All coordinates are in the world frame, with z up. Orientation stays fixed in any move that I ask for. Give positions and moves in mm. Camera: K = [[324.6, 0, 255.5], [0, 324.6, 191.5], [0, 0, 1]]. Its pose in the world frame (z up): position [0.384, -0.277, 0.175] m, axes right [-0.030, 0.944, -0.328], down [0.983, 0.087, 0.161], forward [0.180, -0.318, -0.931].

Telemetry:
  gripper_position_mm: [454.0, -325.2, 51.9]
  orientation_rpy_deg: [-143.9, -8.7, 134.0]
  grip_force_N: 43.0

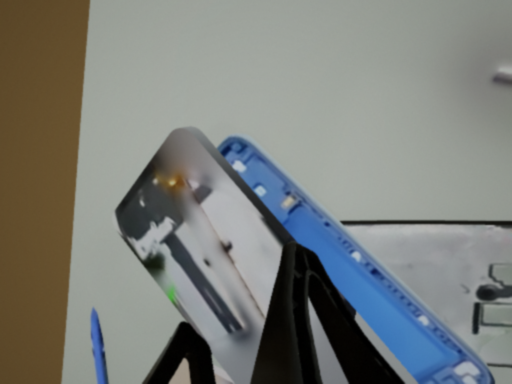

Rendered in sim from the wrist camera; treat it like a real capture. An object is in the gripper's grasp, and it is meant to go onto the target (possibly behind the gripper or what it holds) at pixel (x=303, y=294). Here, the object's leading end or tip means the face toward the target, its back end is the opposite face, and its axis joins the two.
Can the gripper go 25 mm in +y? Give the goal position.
[454.0, -300.2, 51.9]
